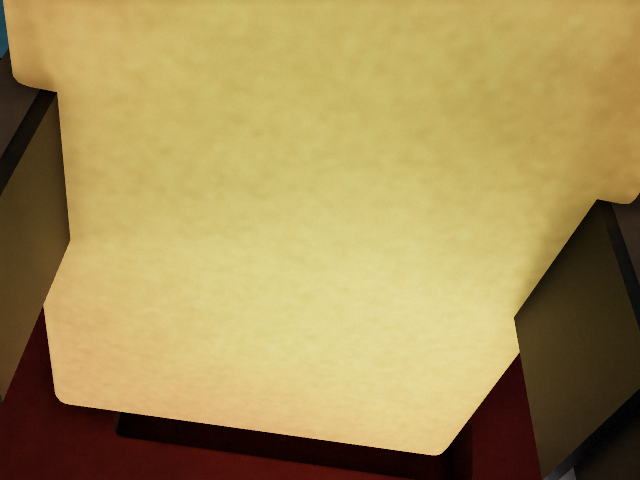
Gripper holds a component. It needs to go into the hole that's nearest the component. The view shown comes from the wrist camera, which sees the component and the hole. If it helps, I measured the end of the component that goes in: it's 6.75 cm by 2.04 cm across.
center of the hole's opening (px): (304, 405)
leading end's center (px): (260, 382)
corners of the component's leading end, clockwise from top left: (88, 309), (435, 363), (442, 460), (54, 406)
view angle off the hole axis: 18°
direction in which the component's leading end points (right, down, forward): [-0.19, 0.66, 0.73]
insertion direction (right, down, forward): [-0.21, 0.45, 0.87]
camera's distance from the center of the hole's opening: 13.6 cm
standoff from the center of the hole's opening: 7.7 mm
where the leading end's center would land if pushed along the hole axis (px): (255, 393)
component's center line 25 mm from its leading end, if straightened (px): (283, 337)
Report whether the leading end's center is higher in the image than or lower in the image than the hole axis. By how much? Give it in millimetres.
1.7 mm higher
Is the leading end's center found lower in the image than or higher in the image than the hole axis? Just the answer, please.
higher
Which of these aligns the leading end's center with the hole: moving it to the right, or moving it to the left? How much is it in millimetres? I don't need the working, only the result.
9.6 mm right
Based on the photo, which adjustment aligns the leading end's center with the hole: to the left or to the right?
right
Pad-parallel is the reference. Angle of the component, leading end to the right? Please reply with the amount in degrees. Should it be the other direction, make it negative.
+1
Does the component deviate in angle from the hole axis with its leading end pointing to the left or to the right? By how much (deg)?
1° right
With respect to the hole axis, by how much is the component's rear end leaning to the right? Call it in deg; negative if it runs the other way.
-1
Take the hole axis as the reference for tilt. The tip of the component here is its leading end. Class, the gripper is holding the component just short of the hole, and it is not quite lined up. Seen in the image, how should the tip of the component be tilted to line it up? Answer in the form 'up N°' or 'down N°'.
up 15°
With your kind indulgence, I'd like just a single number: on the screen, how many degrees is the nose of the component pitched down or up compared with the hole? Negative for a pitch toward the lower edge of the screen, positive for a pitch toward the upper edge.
-15°
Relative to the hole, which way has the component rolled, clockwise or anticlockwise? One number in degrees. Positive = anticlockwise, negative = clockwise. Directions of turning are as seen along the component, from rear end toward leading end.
0
